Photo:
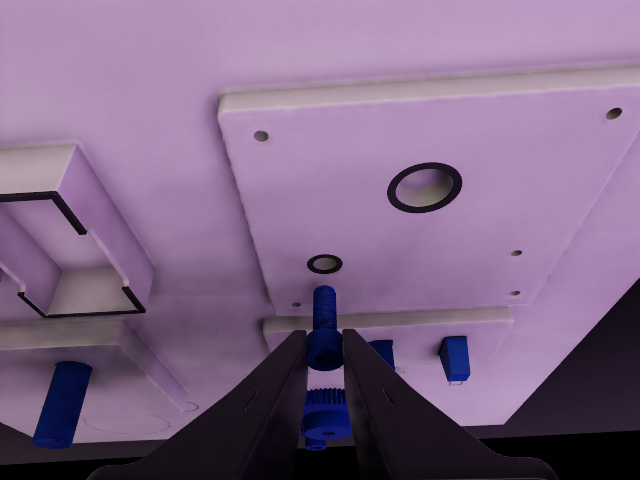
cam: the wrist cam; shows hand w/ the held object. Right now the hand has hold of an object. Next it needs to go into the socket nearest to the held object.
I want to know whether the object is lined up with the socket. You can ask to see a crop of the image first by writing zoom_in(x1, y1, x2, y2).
zoom_in(250, 210, 420, 380)
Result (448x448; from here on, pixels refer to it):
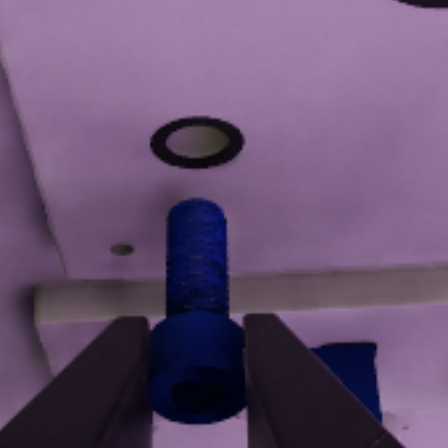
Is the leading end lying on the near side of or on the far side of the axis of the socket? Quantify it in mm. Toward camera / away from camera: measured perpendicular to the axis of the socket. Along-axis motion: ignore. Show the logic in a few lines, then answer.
Leading end at [196, 218], socket at [197, 143]
Gap along the axis ≈ 9.9 mm
Pushed straight in, it lands at [194, 157]
Its miss has a component of 13.7 px to the far side
Scale that way ≈ 3.94 px/mm
Offset = 13.7 / 3.94 = 3.5 mm
=> 3.5 mm to the far side
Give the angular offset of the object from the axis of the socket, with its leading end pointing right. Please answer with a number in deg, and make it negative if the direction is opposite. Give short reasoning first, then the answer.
Leading end at [196, 218]
20 mm back along its center line: [197, 339]
If it were straight, that would be at [202, 355]
The difference has a component of 3.9 px left
At about 7.98 px/mm, that's 3.9 / 7.98 = 0.5 mm
Its rear end leans asin(0.5 / 20) = 1° that way, so its leading end points right
=> 1
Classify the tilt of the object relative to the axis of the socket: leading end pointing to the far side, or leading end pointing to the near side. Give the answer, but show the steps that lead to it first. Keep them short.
If it were straight, the object would be seen about 60° from end-on
It's seen about 48° from end-on
Its rear end leans 60 - 48 = 12° to the near side, so its leading end points to the far side
=> far side
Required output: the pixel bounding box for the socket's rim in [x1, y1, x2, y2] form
[165, 125, 229, 160]
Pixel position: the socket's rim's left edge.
[165, 145]
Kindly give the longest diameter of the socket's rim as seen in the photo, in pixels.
64
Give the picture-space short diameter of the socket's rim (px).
35
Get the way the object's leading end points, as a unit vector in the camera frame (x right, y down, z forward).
[0.00, -0.66, 0.75]
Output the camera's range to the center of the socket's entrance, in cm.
17.1 cm
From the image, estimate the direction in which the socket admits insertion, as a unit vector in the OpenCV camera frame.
[-0.03, -0.80, 0.60]
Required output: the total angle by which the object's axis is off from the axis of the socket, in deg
12
